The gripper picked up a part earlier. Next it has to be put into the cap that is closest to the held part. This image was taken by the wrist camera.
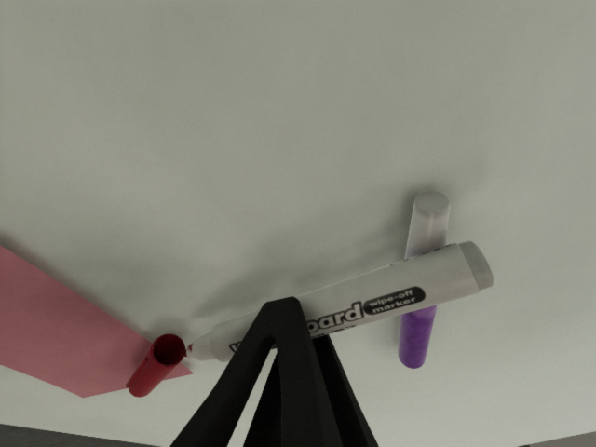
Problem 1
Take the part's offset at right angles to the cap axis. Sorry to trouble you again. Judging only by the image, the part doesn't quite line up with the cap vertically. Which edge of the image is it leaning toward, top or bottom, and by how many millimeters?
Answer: Bottom, 2 mm

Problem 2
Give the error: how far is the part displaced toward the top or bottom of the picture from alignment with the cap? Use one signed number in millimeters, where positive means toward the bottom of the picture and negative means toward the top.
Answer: +2 mm

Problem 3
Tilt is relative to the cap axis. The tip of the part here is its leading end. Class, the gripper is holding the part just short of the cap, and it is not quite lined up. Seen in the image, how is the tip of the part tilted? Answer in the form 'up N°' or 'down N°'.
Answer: up 2°

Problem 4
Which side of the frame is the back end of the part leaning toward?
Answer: Right

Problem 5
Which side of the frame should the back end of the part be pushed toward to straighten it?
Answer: Left

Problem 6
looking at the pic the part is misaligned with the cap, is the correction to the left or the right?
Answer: to the left

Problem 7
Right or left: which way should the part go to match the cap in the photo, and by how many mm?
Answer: Left, 5 mm

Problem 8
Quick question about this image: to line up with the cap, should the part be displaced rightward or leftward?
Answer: It should be displaced leftward.
